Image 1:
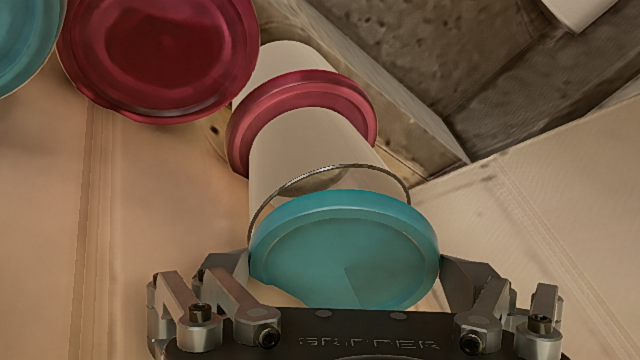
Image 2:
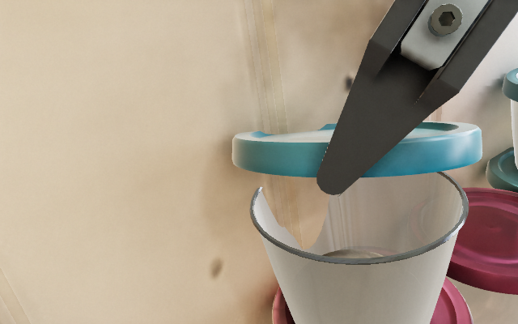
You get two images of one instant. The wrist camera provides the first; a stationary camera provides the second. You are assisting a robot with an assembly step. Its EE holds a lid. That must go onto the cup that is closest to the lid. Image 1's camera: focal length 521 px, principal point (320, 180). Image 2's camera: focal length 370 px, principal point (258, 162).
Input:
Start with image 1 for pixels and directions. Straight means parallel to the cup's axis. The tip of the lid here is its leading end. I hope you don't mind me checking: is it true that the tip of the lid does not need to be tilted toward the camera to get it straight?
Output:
No
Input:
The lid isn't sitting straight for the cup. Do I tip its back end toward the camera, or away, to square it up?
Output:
Away
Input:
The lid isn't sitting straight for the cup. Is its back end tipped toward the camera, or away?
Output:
Toward
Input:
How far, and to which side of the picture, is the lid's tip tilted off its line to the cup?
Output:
15° to the right
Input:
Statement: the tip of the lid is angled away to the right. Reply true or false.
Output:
true
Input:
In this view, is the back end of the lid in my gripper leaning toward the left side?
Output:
Yes
